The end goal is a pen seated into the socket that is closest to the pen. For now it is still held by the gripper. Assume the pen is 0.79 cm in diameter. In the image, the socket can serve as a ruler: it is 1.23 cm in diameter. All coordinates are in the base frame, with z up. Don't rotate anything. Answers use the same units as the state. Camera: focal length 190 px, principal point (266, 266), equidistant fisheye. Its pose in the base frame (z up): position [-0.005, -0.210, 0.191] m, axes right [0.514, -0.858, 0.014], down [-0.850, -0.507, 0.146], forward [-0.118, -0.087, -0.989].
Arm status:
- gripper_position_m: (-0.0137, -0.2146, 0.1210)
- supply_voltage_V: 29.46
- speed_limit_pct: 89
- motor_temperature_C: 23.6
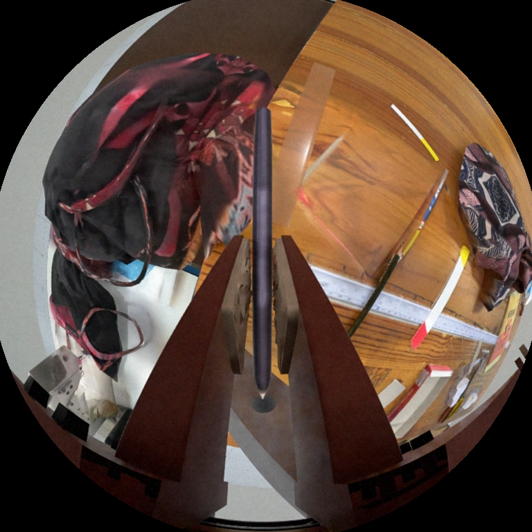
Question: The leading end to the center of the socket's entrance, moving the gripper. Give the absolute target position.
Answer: (-0.0143, -0.2154, 0.1238)
